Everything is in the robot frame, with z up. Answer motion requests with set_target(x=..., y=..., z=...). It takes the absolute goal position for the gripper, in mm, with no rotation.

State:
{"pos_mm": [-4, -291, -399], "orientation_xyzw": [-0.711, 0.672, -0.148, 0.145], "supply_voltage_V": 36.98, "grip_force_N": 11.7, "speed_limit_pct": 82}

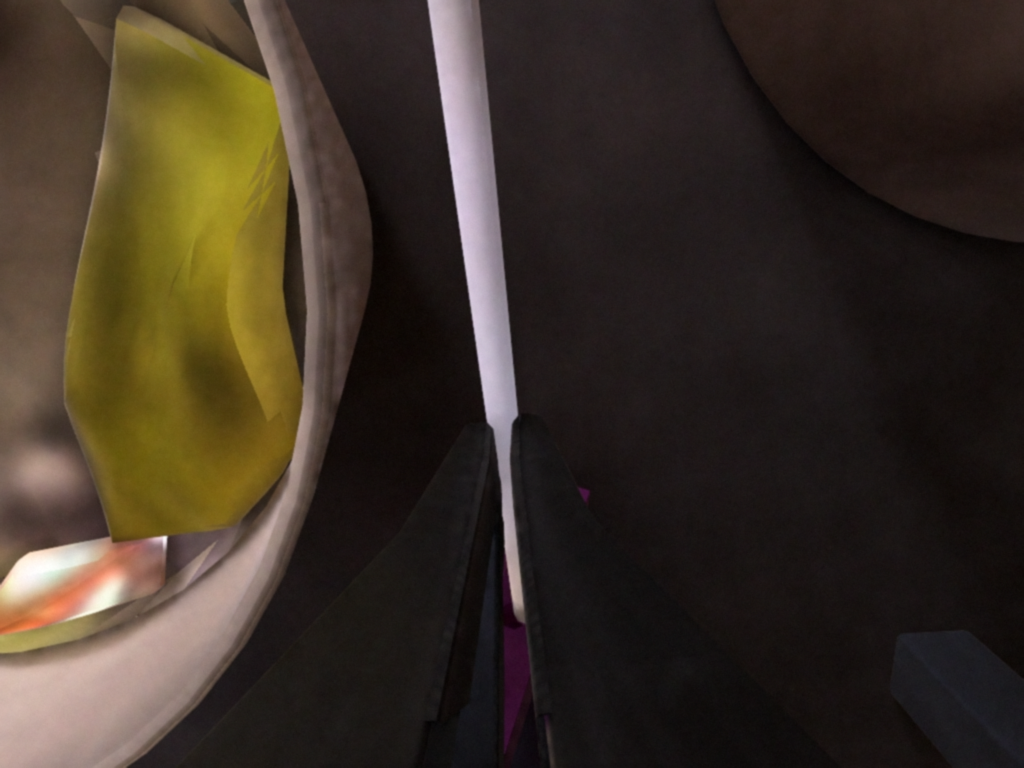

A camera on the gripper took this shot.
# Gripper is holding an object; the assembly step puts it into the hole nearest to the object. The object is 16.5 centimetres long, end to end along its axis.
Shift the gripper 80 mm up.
set_target(x=-4, y=-291, z=-319)
